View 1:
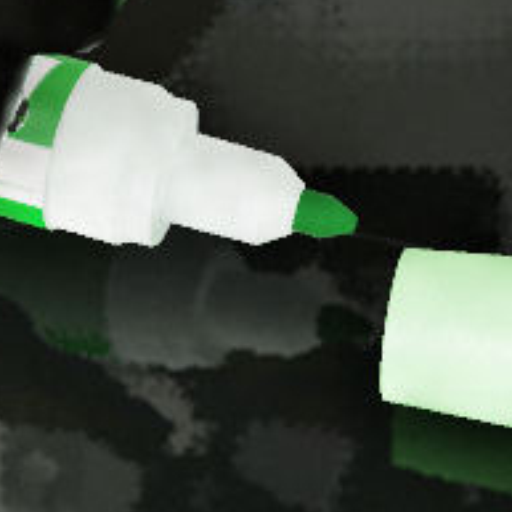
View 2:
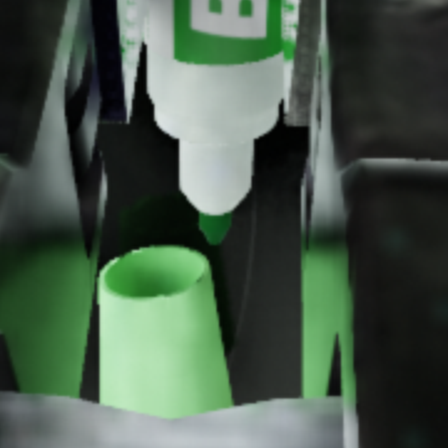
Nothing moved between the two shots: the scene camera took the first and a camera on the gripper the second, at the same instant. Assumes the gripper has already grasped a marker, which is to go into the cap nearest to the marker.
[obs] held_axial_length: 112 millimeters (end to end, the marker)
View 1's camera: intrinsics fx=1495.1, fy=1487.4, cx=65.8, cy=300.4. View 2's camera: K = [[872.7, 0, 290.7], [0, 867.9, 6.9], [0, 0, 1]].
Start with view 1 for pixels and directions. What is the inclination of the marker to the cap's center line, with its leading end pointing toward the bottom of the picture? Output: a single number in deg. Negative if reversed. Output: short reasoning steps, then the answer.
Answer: Leading end at (355, 225)
30 mm back along its center line: (75, 148)
If it were straight, that would be at (75, 190)
The difference has a component of 41.0 px toward the top of the picture
At about 9.45 px/mm, that's 41.0 / 9.45 = 4.3 mm
Its back end leans asin(4.3 / 30) = 8° that way, so its leading end points toward the bottom of the picture
=> 8
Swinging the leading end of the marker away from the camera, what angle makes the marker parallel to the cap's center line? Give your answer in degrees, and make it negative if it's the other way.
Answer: -6
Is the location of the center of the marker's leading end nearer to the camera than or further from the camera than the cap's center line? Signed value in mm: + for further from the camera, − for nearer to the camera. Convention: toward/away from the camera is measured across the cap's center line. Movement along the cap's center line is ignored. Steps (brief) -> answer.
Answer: View 1: leading end at (355, 225), cap at (395, 324)
View 2: leading end at (214, 241), cap at (154, 271)
Let g be the gap along the axis, d the offset away from view 1's camera, and s the offset downward in view 1
s ≈ -9.3 mm
In view 1 it looks 5.3 mm out along the axis: 0.99 g - 0.12 d = 5.3
In view 2 it looks 8.3 mm across the axis (right is positive): 0.57 d - 0.82 s = 8.3
Solving: g = 5.5 mm, d = 1.2 mm
=> 1.2
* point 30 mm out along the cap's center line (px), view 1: (108, 283)
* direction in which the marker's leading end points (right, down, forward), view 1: [0.93, 0.28, -0.22]
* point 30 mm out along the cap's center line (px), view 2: (135, 63)
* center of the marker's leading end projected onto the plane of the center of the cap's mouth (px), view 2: (217, 278)
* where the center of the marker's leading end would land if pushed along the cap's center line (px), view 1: (410, 231)
